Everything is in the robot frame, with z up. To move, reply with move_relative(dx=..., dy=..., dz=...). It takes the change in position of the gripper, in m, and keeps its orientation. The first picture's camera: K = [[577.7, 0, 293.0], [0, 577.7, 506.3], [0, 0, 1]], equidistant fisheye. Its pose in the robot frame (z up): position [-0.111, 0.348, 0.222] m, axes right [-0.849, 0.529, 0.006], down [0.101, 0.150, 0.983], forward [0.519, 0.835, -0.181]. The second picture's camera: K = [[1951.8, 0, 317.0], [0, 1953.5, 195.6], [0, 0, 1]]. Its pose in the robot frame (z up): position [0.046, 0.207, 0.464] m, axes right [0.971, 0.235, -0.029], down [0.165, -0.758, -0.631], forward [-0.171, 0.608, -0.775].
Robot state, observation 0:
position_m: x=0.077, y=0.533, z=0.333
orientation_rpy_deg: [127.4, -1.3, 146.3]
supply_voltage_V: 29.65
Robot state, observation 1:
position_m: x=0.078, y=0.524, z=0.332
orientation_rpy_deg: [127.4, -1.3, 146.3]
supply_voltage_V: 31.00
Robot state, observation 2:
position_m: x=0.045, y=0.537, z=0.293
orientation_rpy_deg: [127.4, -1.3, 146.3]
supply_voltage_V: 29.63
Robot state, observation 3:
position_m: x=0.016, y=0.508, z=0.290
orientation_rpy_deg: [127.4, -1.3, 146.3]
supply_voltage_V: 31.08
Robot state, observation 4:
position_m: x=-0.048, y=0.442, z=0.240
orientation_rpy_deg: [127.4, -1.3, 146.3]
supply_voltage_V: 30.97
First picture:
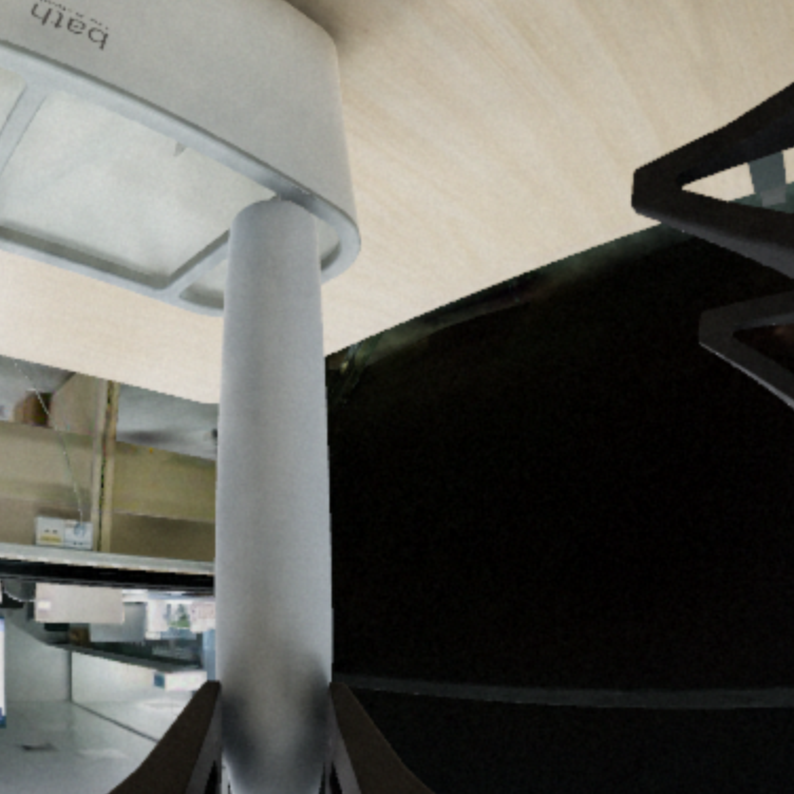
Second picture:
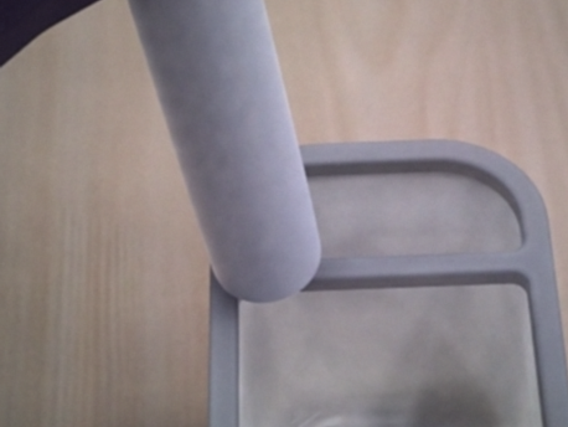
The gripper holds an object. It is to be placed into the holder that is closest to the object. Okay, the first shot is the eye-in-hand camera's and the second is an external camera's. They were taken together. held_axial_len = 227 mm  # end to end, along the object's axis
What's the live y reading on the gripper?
0.442

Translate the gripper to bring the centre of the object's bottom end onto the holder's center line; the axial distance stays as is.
move_relative(dx=0.020, dy=0.024, dz=0.000)

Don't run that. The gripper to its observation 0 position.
move_relative(dx=0.125, dy=0.091, dz=0.093)

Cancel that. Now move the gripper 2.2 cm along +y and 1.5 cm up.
move_relative(dx=0.000, dy=0.022, dz=0.015)
